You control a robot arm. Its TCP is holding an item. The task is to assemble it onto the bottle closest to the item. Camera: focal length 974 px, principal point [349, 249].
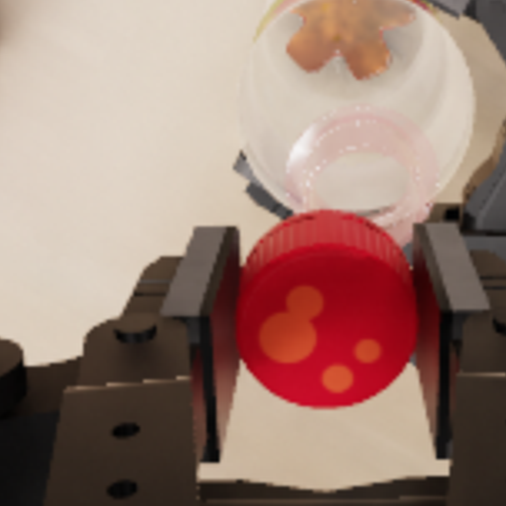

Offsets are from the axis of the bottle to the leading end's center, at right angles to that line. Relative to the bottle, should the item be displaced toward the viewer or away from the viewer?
Toward the viewer
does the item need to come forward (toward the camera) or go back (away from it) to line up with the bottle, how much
forward, 2.8 mm
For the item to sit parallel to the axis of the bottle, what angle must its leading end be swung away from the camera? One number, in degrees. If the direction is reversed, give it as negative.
-1
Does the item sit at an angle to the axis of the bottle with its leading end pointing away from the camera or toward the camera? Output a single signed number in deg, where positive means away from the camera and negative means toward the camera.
1
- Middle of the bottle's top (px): [364, 204]
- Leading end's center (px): [326, 290]
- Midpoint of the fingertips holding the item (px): [327, 295]
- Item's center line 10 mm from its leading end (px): [327, 316]
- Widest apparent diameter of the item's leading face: 173 px
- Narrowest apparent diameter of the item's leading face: 157 px
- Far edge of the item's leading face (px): [334, 366]
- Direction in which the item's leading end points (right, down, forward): [-0.04, -0.37, 0.93]
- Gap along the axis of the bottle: 32.8 mm
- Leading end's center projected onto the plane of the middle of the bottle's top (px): [323, 221]
